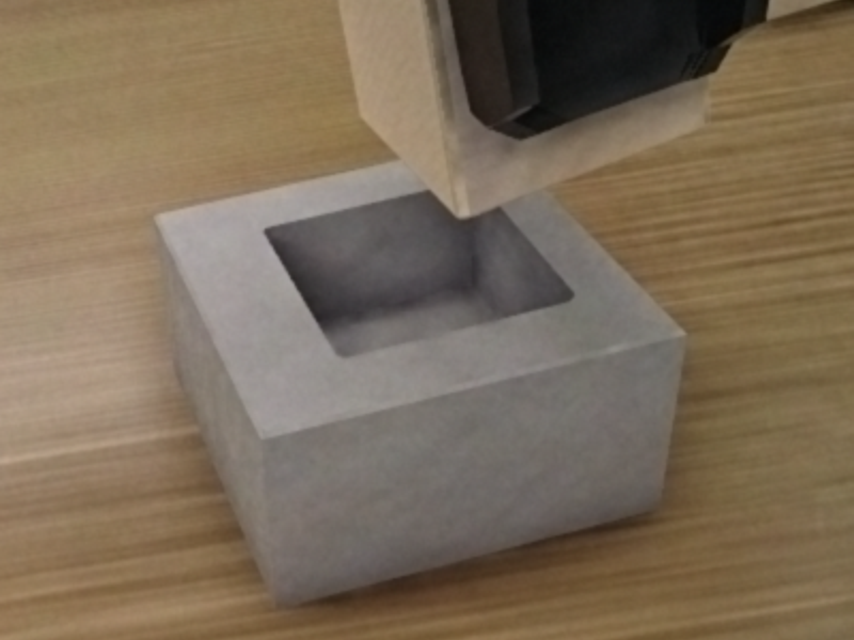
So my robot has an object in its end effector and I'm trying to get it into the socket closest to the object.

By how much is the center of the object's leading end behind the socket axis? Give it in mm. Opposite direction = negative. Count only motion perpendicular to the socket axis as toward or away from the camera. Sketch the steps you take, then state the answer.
Lower end at [526, 121], socket at [413, 261]
Gap along the axis ≈ 22.6 mm
Pushed straight in, it lands at [516, 285]
Its miss has a component of 22.7 px toward the viewer
Scale that way ≈ 4.32 px/mm
Offset = 22.7 / 4.32 = 5.3 mm
=> -5.3
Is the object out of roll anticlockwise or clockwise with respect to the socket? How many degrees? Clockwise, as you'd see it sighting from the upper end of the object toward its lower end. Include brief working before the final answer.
Across its lower end, its midline runs from [404, 166] to [647, 76]
Matched to the socket, that would run from [404, 165] to [647, 77]
So it's rolled about 1° anticlockwise
=> anticlockwise, 1°
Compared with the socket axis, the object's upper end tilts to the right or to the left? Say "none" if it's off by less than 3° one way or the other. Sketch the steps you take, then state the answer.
Lower end at [526, 121]
10 mm back along its center line: [517, 40]
If it were straight, that would be at [531, 38]
The difference has a component of 14.2 px to the left
At about 9.33 px/mm, that's 14.2 / 9.33 = 1.5 mm
Its upper end leans asin(1.5 / 10) = 9° that way, so its lower end points to the right
=> left
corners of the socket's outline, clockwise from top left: [260, 228], [475, 179], [584, 299], [338, 359]
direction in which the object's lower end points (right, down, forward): [0.26, 0.75, 0.60]
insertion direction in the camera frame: [0.11, 0.77, 0.63]
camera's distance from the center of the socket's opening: 18.2 cm
